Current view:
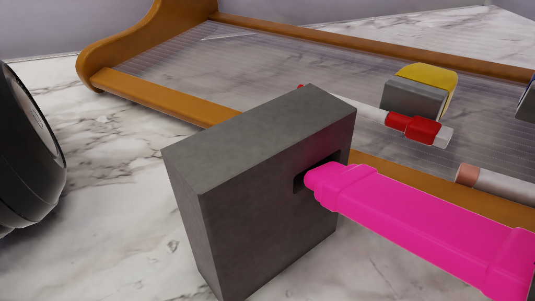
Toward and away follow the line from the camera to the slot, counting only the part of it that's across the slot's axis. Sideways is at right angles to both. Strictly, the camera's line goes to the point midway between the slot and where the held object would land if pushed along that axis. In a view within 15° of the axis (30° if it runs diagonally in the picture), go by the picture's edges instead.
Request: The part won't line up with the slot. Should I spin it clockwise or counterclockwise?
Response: Spin it 13.2° counterclockwise.
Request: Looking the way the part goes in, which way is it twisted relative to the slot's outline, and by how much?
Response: Clockwise, 13.2°
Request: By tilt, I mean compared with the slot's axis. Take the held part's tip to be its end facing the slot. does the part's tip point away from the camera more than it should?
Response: yes
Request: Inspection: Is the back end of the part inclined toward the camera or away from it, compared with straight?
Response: The back end is inclined 5.2° toward the camera.
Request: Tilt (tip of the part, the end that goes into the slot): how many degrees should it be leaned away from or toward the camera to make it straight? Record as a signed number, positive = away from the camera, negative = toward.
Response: -5.2°
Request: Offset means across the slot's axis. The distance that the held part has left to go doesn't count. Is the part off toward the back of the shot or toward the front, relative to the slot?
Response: Toward the front
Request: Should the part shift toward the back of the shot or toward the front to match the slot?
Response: Toward the back
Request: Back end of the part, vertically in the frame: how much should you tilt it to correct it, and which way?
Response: 10.2°, down
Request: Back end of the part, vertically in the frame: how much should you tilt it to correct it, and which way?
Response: 10.2°, down
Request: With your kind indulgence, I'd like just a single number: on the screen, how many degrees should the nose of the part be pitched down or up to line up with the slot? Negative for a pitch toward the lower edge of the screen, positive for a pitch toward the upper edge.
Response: +10.2°
